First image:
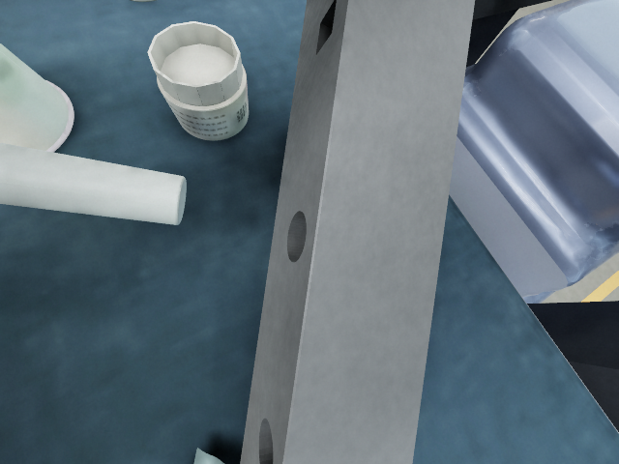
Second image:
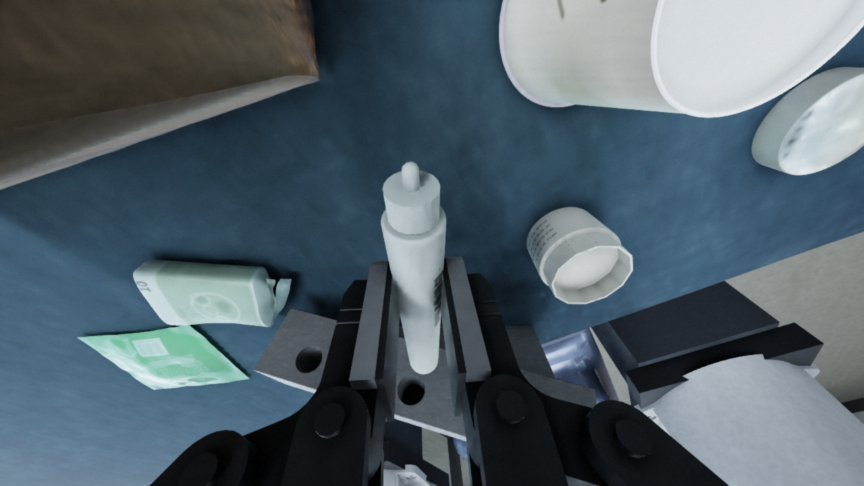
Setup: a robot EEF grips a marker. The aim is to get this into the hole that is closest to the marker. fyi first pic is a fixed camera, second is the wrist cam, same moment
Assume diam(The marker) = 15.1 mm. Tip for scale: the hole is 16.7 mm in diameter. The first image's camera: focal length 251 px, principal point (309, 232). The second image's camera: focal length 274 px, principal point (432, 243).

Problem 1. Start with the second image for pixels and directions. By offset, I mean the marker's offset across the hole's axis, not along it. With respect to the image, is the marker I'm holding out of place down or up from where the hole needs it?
up
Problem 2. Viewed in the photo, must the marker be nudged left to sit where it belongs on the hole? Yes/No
Yes
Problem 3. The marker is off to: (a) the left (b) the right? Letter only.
b
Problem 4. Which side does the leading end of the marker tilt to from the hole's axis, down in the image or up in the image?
down
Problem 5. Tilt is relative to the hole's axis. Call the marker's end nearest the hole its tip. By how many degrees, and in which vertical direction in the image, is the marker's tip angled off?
3° down
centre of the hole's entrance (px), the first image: (295, 236)
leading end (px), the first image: (182, 201)
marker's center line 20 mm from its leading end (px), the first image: (104, 189)
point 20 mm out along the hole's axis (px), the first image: (232, 227)
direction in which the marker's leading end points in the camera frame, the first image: [0.93, 0.13, 0.35]
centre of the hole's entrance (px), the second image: (411, 389)
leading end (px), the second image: (423, 359)
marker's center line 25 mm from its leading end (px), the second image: (422, 342)
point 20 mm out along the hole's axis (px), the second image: (408, 383)
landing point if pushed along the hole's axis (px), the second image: (425, 373)
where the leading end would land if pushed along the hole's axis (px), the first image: (288, 218)
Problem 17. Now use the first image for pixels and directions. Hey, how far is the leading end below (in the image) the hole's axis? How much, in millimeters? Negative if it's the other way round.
-5.7
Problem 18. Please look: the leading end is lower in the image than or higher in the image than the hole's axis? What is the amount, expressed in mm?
higher, 5.7 mm
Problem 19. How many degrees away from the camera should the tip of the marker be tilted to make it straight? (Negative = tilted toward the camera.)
3°
